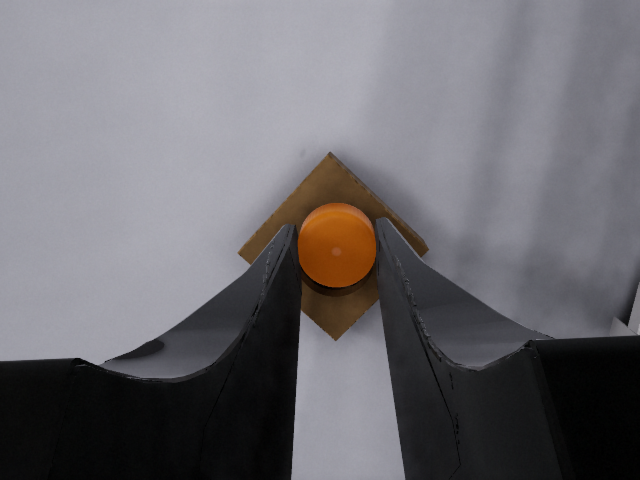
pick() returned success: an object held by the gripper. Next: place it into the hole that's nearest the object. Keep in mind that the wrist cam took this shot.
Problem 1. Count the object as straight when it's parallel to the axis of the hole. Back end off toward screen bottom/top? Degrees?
Toward screen bottom, 4°
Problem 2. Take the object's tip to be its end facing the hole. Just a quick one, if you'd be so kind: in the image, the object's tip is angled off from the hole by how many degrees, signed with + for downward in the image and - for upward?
-4°
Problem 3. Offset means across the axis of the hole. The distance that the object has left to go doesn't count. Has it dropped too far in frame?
No
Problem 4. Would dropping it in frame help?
Yes
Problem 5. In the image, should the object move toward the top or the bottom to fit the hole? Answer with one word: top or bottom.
bottom
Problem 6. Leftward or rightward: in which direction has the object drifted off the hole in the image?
Rightward
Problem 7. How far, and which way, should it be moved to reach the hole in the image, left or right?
1 mm left
